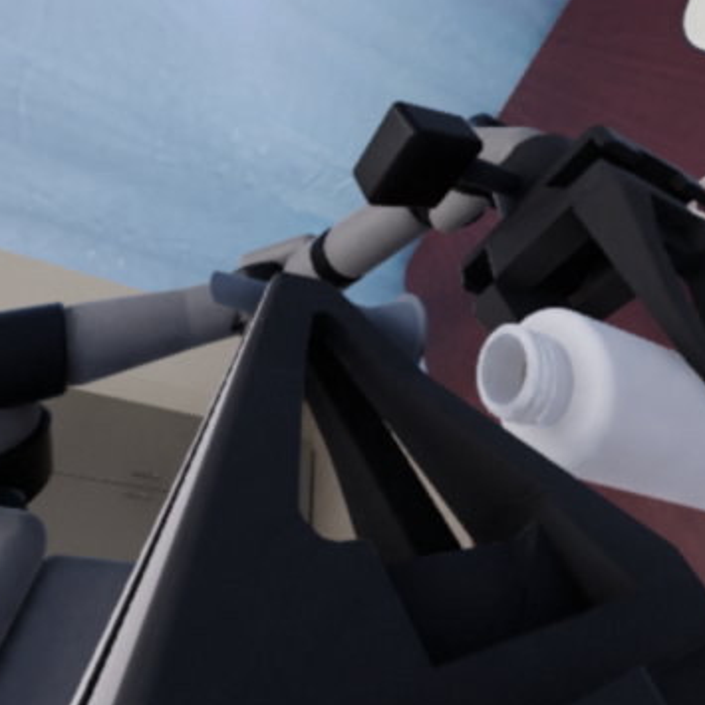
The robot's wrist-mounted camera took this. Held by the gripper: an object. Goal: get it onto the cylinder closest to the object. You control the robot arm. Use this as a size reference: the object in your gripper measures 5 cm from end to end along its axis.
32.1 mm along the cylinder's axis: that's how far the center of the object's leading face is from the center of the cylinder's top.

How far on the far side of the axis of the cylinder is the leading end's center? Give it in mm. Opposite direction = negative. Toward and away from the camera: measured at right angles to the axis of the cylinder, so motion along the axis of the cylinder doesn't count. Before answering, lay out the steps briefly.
Leading end at [401, 338], cylinder at [502, 367]
Gap along the axis ≈ 32.1 mm
Pushed straight on, it lands at [501, 369]
Its miss has a component of 0.5 px to the far side
Scale that way ≈ 2.39 px/mm
Offset = 0.5 / 2.39 = 0.2 mm
Answer: 0.2

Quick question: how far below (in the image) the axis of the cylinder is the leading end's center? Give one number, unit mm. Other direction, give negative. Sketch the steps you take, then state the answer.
Leading end at [401, 338], cylinder at [502, 367]
Gap along the axis ≈ 32.1 mm
Pushed straight on, it lands at [501, 369]
Its miss has a component of 2.0 px toward the bottom of the picture
Scale that way ≈ 3.79 px/mm
Offset = 2.0 / 3.79 = 0.5 mm
Answer: 0.5

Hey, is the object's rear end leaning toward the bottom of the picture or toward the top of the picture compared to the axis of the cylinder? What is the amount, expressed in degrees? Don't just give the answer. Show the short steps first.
Leading end at [401, 338]
30 mm back along its center line: [292, 307]
If it were straight, that would be at [291, 303]
The difference has a component of 4.0 px toward the bottom of the picture
At about 4.51 px/mm, that's 4.0 / 4.51 = 0.9 mm
Its rear end leans asin(0.9 / 30) = 2° that way, so its leading end points toward the top of the picture
Answer: 2° down

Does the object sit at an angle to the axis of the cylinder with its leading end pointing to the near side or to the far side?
Far side
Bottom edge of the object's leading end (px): [390, 384]
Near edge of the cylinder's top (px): [534, 377]
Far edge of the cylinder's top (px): [476, 359]
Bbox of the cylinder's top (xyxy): [475, 322, 535, 417]
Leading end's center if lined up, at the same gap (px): [402, 336]
